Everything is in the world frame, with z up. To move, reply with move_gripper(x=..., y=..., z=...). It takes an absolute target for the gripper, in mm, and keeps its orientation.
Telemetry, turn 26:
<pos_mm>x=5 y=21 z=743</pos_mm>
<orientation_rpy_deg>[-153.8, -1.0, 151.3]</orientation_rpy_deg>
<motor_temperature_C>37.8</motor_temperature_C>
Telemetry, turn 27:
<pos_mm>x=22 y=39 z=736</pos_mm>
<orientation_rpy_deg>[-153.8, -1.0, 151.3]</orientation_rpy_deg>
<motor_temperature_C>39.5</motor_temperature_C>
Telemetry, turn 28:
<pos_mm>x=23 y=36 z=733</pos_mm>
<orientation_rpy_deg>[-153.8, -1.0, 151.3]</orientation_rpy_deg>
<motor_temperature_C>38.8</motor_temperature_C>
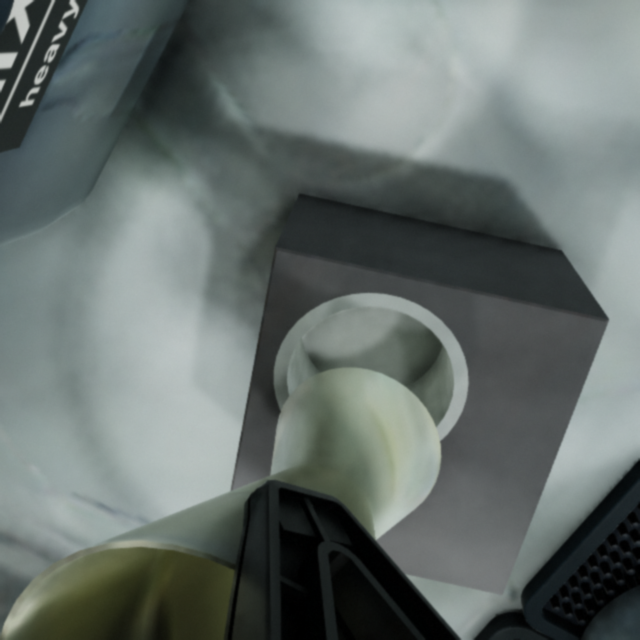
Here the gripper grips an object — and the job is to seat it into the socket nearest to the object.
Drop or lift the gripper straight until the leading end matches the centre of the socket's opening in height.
move_gripper(x=23, y=36, z=708)
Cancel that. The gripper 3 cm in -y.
move_gripper(x=23, y=6, z=733)
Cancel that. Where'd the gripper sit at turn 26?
x=5 y=21 z=743
